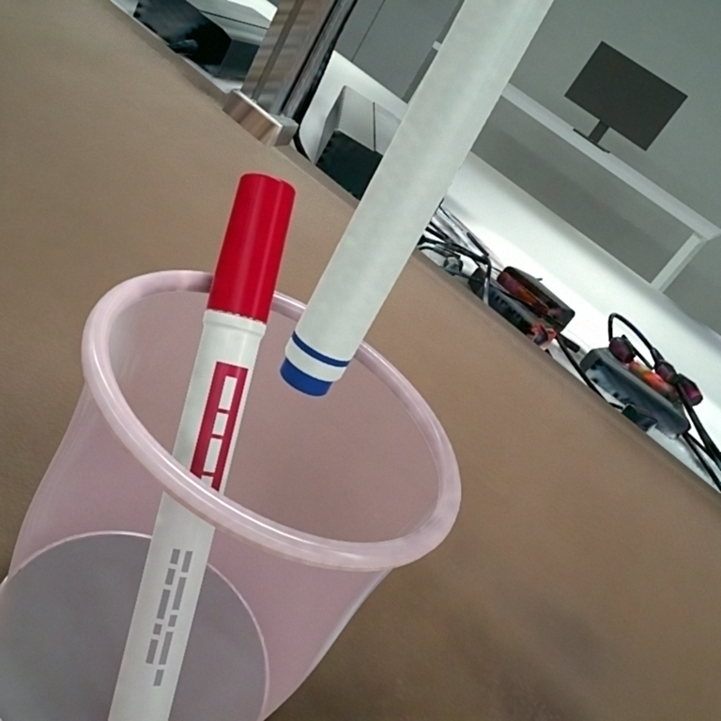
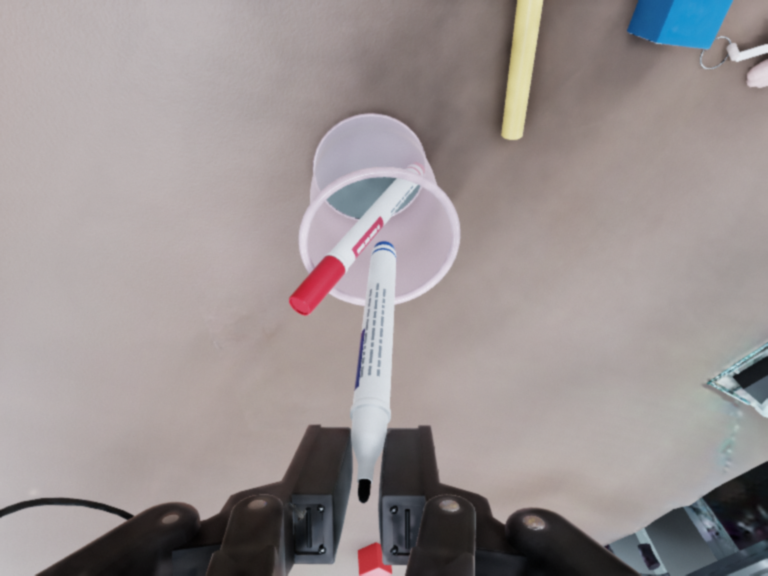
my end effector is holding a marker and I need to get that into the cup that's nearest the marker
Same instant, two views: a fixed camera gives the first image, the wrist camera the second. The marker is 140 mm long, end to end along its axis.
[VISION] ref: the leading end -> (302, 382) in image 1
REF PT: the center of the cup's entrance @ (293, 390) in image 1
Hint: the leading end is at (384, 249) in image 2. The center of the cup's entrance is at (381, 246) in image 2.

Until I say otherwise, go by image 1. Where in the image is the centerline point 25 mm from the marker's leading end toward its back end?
(356, 281)
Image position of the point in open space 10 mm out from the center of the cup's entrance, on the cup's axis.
(315, 356)
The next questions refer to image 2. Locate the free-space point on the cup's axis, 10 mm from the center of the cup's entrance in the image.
(382, 256)
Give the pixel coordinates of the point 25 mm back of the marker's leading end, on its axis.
(381, 277)
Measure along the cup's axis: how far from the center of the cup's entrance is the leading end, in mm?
3.8 mm
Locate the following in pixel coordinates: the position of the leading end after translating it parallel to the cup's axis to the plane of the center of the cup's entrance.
(383, 245)
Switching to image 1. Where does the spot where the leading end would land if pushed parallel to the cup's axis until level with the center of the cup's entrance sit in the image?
(294, 394)
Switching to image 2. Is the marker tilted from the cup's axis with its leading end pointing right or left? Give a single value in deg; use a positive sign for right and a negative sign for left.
8
